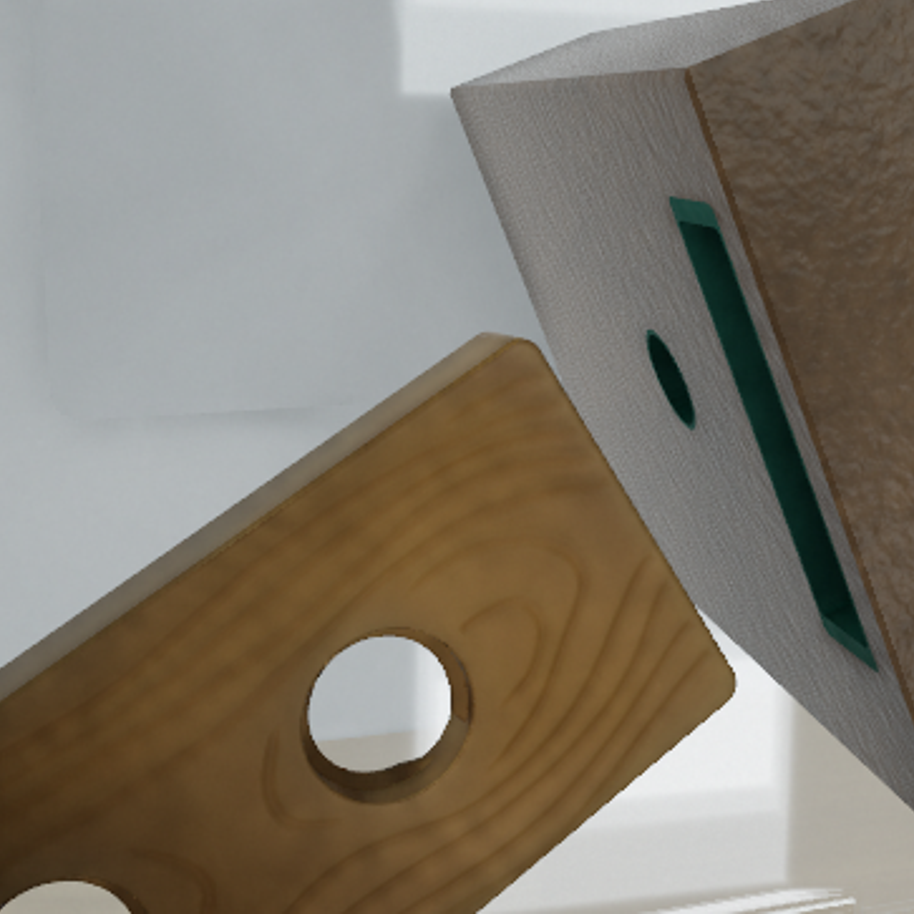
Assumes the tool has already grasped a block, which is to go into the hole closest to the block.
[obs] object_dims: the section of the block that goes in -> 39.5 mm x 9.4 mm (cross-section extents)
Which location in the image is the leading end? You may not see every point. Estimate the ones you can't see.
[621, 506]
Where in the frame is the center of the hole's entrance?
[772, 434]
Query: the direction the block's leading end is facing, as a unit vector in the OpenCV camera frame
[0.77, -0.55, 0.30]
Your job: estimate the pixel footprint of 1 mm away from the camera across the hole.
3.0
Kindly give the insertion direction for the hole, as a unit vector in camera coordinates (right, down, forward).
[0.90, -0.39, 0.20]
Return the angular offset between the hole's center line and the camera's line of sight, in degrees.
74
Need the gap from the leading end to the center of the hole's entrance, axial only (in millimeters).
15
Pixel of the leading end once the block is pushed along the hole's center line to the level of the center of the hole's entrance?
[764, 440]
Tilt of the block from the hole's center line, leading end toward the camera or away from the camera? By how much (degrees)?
5 deg away
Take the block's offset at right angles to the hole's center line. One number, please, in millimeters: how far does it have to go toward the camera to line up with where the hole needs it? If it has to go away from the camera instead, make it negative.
+3 mm
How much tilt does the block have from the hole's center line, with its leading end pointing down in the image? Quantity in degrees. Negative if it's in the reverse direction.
-12
